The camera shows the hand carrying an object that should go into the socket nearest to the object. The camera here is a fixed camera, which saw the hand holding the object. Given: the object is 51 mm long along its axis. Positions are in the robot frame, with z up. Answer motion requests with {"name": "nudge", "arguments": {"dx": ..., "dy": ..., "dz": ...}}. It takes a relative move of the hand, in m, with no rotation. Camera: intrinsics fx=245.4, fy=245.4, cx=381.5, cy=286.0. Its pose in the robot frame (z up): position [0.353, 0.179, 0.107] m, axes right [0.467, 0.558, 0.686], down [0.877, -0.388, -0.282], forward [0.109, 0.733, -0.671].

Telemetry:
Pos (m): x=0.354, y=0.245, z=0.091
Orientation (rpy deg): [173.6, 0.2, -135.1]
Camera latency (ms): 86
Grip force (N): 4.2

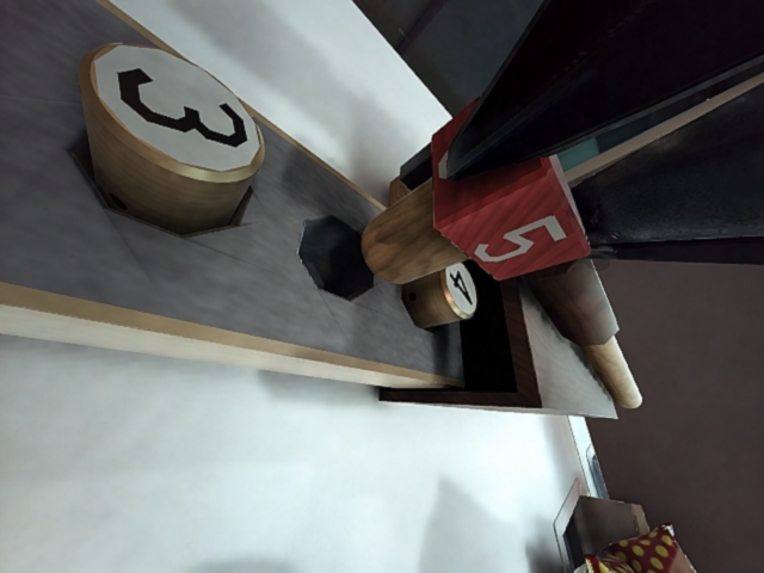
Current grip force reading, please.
4.2 N
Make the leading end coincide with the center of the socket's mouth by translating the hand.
{"name": "nudge", "arguments": {"dx": -0.006, "dy": -0.011, "dz": -0.007}}
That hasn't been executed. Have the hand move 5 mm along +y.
{"name": "nudge", "arguments": {"dx": 0.000, "dy": 0.005, "dz": 0.000}}
